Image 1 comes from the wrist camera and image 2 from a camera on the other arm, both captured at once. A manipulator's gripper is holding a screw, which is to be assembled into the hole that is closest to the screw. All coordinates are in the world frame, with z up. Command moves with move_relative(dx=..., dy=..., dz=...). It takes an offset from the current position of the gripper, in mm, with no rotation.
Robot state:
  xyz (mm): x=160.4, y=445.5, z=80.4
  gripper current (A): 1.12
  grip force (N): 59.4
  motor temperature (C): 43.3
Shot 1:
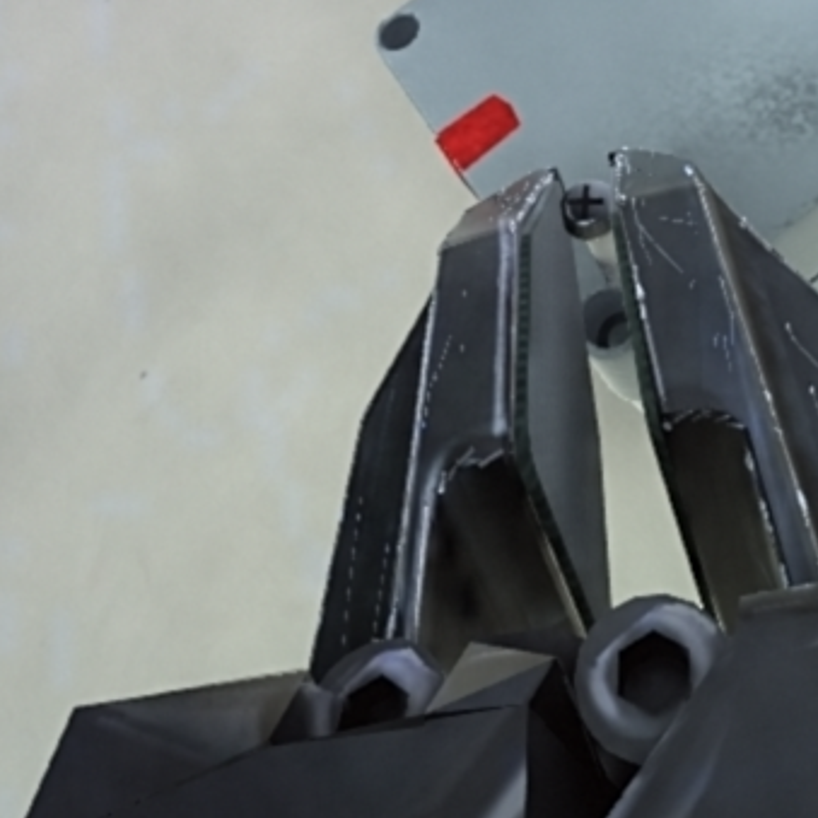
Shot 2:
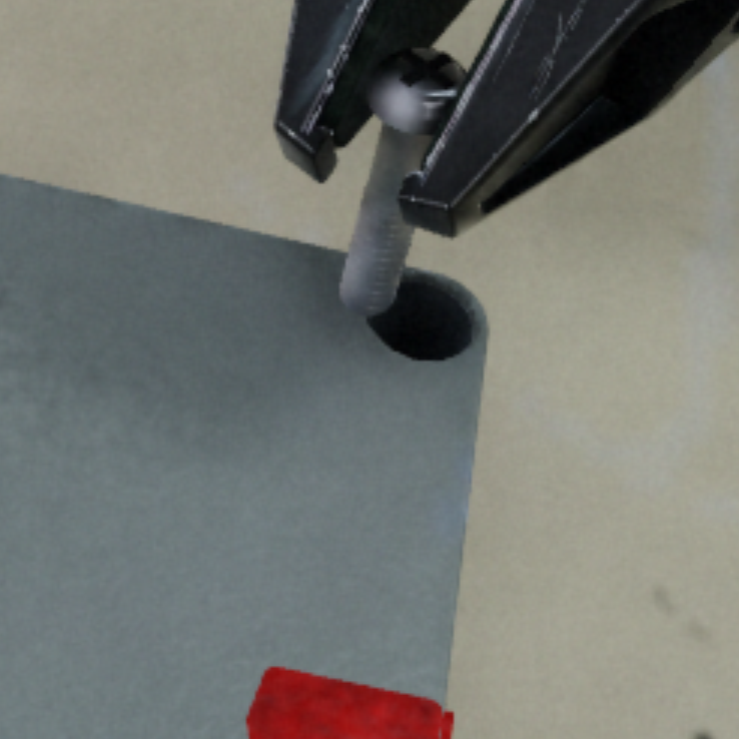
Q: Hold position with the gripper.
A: move_relative(dx=0.0, dy=0.0, dz=0.0)
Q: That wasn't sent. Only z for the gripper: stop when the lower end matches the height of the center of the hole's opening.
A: move_relative(dx=0.0, dy=0.0, dz=-2.4)
